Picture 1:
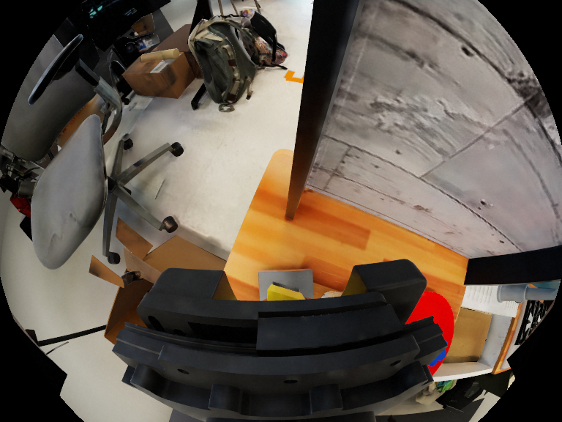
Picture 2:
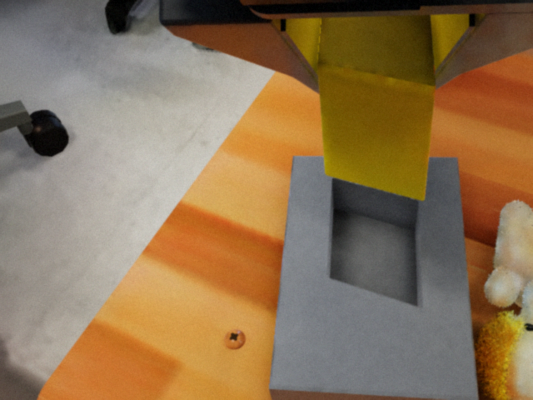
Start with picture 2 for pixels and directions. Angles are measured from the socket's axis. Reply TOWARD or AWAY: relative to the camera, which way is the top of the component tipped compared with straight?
AWAY

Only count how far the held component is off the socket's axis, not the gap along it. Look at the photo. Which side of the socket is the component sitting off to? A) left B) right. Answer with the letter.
A

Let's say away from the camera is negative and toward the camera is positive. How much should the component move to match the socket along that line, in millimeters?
+5.2 mm

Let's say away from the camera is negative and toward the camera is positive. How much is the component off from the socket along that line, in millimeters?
-5.2 mm

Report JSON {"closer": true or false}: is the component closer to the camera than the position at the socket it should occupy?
{"closer": false}
